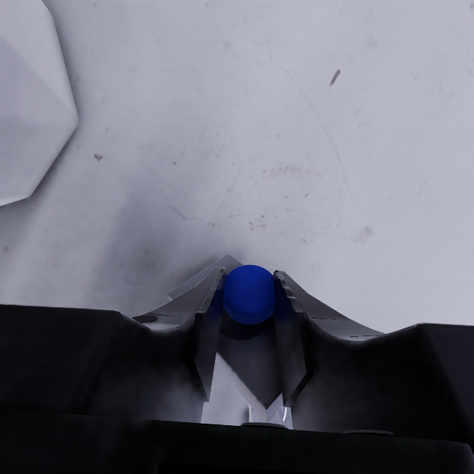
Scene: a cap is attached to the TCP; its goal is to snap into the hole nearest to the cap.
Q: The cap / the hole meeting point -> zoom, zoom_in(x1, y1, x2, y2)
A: zoom_in(200, 270, 330, 400)
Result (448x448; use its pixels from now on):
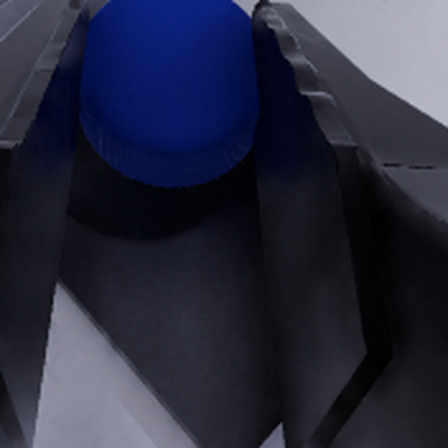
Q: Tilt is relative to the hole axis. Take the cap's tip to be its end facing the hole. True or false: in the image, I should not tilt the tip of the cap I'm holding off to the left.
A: True
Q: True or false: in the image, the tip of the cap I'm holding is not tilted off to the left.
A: False
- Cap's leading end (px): [170, 96]
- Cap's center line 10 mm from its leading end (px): [172, 65]
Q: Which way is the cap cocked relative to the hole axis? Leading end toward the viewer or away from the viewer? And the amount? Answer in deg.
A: Away, 8 degrees
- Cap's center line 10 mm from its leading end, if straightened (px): [168, 58]
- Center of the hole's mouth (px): [142, 141]
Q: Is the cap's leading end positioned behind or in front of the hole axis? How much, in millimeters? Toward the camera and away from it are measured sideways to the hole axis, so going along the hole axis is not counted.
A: Behind, 5.4 mm
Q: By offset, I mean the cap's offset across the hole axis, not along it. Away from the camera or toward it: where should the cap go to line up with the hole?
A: Toward it
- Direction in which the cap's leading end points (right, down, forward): [0.00, 0.65, 0.76]
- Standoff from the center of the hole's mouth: 4.1 mm
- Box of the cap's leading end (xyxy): [77, 15, 264, 188]
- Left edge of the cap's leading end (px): [77, 101]
